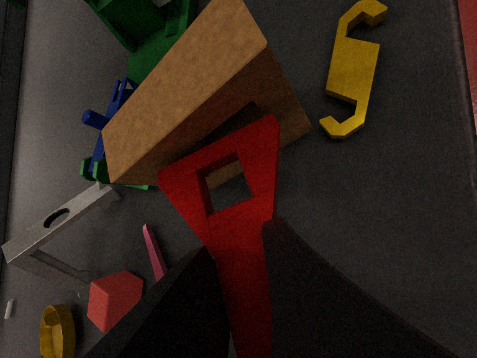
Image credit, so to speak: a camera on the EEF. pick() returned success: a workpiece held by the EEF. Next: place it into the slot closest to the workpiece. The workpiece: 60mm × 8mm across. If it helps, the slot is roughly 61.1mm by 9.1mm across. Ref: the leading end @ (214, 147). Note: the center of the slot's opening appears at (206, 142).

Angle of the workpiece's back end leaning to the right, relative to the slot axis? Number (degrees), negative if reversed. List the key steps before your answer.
Leading end at (214, 147)
50 mm back along its center line: (248, 259)
If it were straight, that would be at (255, 255)
The difference has a component of 7.7 px to the left
At about 2.72 px/mm, that's 7.7 / 2.72 = 2.8 mm
Its back end leans asin(2.8 / 50) = 3° that way, so its leading end points to the right
Answer: -3
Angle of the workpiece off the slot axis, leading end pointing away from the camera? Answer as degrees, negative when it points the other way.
8
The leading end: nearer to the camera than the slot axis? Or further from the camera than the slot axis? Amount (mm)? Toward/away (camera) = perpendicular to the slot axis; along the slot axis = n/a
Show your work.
Leading end at (214, 147), slot at (206, 142)
Gap along the axis ≈ 6.7 mm
Pushed straight in, it lands at (209, 136)
Its miss has a component of 5.2 px nearer to the camera
Scale that way ≈ 1.1 px/mm
Offset = 5.2 / 1.1 = 4.7 mm
Answer: Nearer, 4.7 mm
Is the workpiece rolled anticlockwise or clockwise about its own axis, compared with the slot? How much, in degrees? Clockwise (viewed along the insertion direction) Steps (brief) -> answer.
Across its leading end, its midline runs from (161, 174) to (274, 117)
Matched to the slot, that would run from (173, 178) to (268, 106)
So it's rolled about 15° clockwise
Answer: Clockwise, 15°
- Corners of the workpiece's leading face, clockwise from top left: (155, 171), (272, 111), (275, 123), (167, 176)
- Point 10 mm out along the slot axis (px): (212, 160)
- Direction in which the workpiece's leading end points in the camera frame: [-0.29, -0.85, 0.43]
